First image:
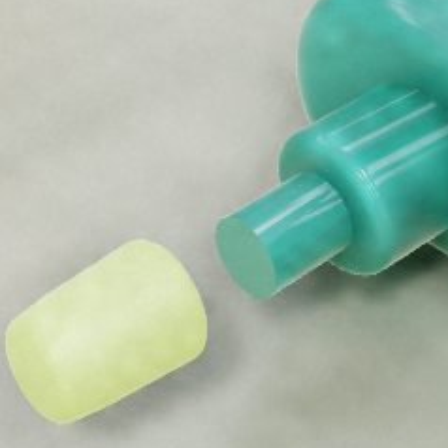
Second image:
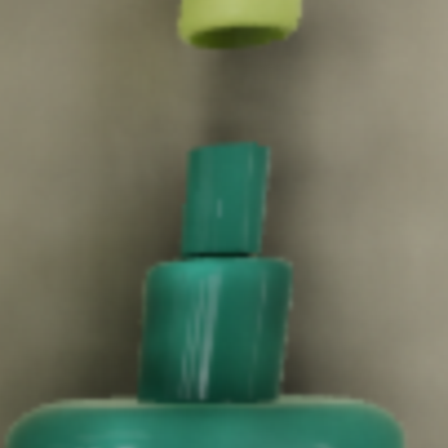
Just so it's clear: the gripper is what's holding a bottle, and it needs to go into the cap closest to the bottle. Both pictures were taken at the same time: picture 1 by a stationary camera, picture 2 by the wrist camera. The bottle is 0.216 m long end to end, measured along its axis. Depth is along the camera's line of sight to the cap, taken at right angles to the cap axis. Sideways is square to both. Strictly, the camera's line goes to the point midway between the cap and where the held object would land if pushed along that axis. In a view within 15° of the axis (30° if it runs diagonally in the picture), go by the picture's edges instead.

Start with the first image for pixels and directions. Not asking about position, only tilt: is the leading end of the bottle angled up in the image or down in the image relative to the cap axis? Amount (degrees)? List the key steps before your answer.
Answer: Leading end at (244, 258)
20 mm back along its center line: (389, 169)
If it were straight, that would be at (389, 173)
The difference has a component of 3.1 px up in the image
At about 9.82 px/mm, that's 3.1 / 9.82 = 0.3 mm
Its tail end leans asin(0.3 / 20) = 1° that way, so its leading end points down in the image
Answer: down, 1 degree

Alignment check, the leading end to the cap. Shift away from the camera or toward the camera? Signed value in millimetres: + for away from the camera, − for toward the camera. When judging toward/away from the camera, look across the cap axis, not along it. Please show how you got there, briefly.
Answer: The first image: leading end at (244, 258), cap at (169, 295)
The second image: leading end at (228, 150), cap at (237, 37)
Let g be the gap along the axis, d the offset away from the first image's camera, and s the offset downward in the first image
s ≈ 0.5 mm
In the first image it looks 8.0 mm out along the axis: 0.89 g - 0.46 d = 8.0
In the second image it looks 9.9 mm out along the axis: 0.98 g + 0.17 d + 0.07 s = 9.9
Solving: g = 9.8 mm, d = 1.6 mm
Answer: -1.6
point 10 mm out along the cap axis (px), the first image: (251, 247)
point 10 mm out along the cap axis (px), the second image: (227, 150)
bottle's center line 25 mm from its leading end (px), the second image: (207, 398)
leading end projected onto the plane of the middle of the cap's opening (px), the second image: (238, 40)
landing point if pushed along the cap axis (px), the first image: (164, 304)
